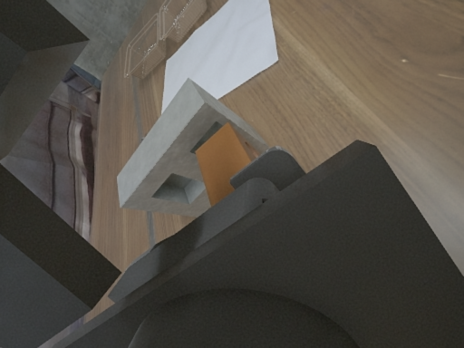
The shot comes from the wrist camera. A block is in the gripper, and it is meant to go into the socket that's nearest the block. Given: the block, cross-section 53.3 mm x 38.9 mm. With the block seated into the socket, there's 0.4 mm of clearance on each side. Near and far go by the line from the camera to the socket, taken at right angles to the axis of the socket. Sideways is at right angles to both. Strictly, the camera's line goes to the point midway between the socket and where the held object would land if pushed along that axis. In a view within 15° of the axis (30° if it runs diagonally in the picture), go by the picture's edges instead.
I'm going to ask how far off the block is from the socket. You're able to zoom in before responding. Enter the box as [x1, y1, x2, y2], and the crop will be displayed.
[170, 50, 310, 190]
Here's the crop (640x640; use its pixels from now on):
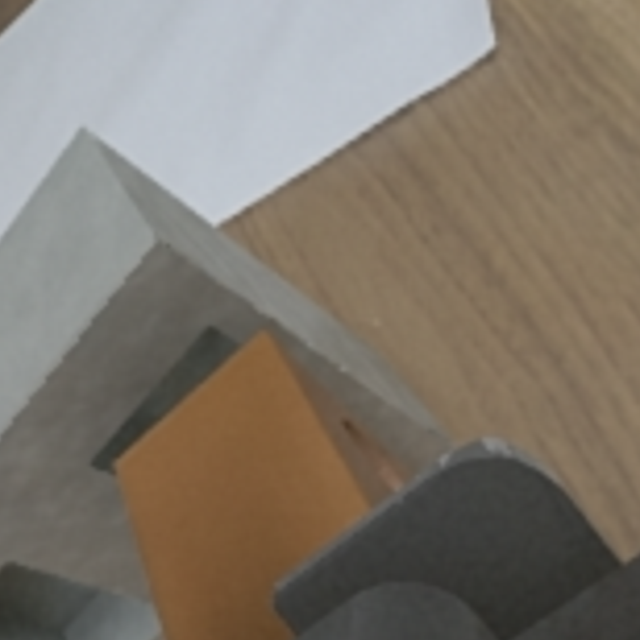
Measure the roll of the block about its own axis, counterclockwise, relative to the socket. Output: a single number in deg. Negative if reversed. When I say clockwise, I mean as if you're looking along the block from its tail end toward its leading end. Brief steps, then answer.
Across its leading end, its midline runs from [202, 527] to [344, 405]
Matched to the socket, that would run from [210, 531] to [337, 399]
So it's rolled about 7° clockwise
Answer: -7
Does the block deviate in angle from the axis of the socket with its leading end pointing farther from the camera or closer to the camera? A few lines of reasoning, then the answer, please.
If it were straight, the block would be seen about 49° from end-on
It's seen about 41° from end-on
Its tail end leans 49 - 41 = 8° closer to the camera, so its leading end points farther from the camera
Answer: farther
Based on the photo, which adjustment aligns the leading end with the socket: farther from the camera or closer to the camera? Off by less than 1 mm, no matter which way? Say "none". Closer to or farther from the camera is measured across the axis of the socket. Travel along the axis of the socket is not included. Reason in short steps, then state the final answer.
Leading end at [271, 468], socket at [234, 443]
Gap along the axis ≈ 20.4 mm
Pushed straight in, it lands at [234, 407]
Its miss has a component of 30.3 px closer to the camera
Scale that way ≈ 3.21 px/mm
Offset = 30.3 / 3.21 = 9.4 mm
Answer: farther
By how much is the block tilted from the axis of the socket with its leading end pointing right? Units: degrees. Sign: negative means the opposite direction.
4
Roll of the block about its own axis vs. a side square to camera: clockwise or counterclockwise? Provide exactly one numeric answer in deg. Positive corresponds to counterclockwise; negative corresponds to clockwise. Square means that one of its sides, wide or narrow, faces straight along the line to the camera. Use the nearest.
18
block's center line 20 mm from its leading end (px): [302, 529]
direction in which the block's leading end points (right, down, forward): [-0.30, -0.66, 0.69]
